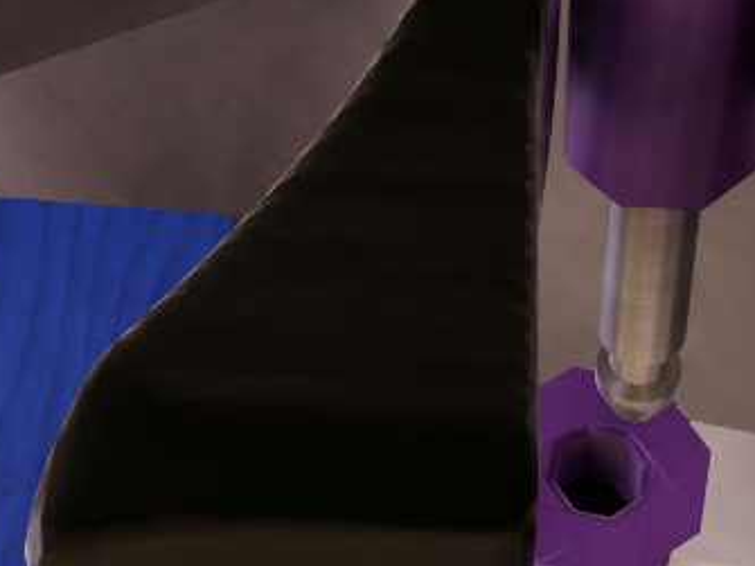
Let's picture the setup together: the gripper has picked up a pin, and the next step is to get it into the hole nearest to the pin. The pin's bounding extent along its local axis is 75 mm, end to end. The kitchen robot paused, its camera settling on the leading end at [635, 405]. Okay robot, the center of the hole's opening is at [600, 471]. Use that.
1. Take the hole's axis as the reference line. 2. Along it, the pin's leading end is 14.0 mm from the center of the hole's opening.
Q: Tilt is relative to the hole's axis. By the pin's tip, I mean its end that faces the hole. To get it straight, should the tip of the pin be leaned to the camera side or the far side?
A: Lean it 5° to the far side.
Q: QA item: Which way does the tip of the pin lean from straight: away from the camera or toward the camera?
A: The tip leans 5° toward the camera.
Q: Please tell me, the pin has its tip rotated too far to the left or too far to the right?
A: Too far to the right.
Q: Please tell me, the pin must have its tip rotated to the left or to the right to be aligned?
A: To the left.
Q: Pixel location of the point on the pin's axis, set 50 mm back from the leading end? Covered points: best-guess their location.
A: [669, 34]
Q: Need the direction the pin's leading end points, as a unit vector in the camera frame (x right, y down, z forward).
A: [-0.04, 0.74, 0.67]
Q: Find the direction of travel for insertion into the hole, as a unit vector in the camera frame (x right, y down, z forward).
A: [-0.09, 0.67, 0.73]
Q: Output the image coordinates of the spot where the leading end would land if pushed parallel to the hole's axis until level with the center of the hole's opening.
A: [619, 475]
